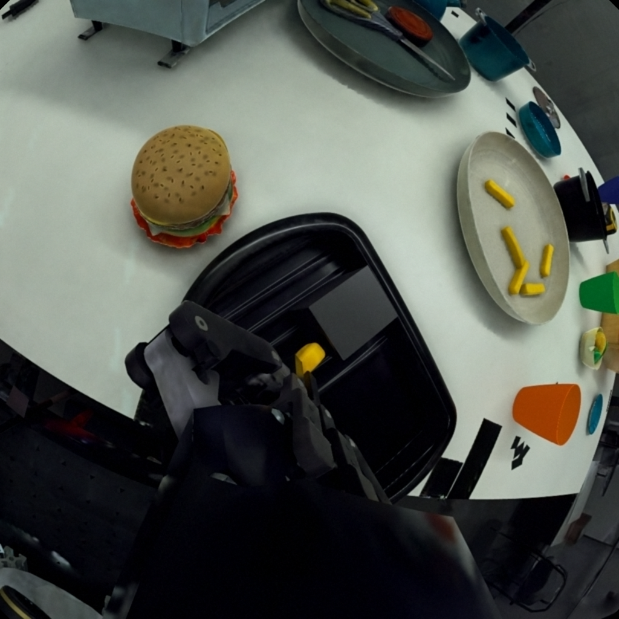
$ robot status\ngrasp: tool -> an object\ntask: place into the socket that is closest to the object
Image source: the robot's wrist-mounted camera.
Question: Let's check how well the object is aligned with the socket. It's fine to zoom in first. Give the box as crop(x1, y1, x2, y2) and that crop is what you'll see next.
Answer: crop(260, 300, 360, 400)
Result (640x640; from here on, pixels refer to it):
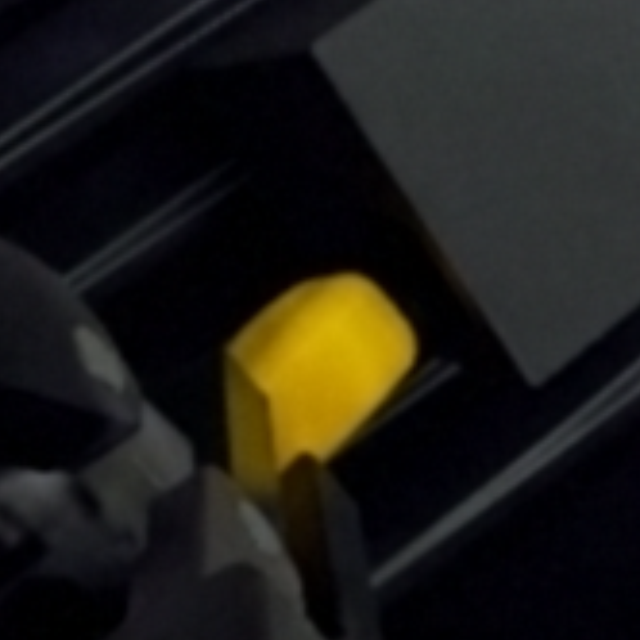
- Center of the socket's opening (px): [419, 274]
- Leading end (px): [375, 305]
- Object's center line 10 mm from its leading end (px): [309, 374]
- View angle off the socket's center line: 76°
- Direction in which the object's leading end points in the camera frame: [0.65, -0.61, 0.45]
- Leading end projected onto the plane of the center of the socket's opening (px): [417, 272]
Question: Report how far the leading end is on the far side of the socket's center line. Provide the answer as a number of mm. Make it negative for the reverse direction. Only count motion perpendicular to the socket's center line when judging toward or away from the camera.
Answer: 0.2
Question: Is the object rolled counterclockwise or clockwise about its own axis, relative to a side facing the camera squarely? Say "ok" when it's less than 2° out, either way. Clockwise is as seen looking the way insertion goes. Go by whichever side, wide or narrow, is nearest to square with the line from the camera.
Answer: Clockwise
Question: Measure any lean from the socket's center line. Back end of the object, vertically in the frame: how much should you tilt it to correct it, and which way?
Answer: 9°, up
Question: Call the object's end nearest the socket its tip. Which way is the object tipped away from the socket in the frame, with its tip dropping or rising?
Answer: rising
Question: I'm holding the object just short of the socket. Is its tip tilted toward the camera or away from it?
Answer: Away from the camera.
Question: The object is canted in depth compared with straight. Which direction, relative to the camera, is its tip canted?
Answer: Away from the camera
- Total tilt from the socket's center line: 14°
